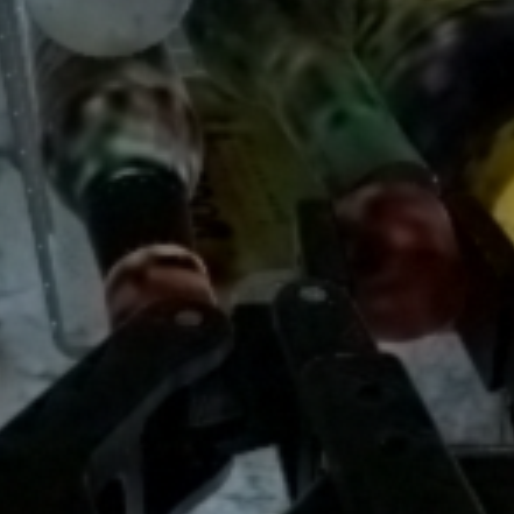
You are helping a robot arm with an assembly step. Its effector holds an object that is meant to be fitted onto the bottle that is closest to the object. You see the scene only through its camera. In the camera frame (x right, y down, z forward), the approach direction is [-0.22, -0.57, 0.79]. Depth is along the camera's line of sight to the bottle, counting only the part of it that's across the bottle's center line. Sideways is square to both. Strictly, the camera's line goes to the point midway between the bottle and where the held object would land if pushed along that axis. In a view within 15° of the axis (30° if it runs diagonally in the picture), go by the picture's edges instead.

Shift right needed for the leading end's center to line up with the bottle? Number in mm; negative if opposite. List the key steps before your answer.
Leading end at (384, 231), bottle at (391, 204)
Gap along the axis ≈ 8.9 mm
Pushed straight on, it lands at (368, 205)
Its miss has a component of 19.3 px left
Scale that way ≈ 4.95 px/mm
Offset = 19.3 / 4.95 = 3.9 mm
Answer: 3.9
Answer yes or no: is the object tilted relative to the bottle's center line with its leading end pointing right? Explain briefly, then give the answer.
Leading end at (384, 231)
10 mm back along its center line: (393, 266)
If it were straight, that would be at (404, 263)
The difference has a component of 11.1 px left
At about 5.42 px/mm, that's 11.1 / 5.42 = 2.0 mm
Its tail end leans asin(2.0 / 10) = 12° that way, so its leading end points right
Answer: Yes
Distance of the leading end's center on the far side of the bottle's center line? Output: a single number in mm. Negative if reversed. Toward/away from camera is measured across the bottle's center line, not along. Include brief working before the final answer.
Leading end at (384, 231), bottle at (391, 204)
Gap along the axis ≈ 8.9 mm
Pushed straight on, it lands at (368, 205)
Its miss has a component of 11.5 px closer to the camera
Scale that way ≈ 3.6 px/mm
Offset = 11.5 / 3.6 = 3.2 mm
Answer: -3.2
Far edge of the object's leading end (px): (409, 271)
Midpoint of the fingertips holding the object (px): (381, 239)
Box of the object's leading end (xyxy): [321, 181, 447, 277]
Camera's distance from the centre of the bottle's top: 17.7 cm
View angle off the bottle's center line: 43°
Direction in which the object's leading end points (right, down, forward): [-0.01, -0.62, 0.78]
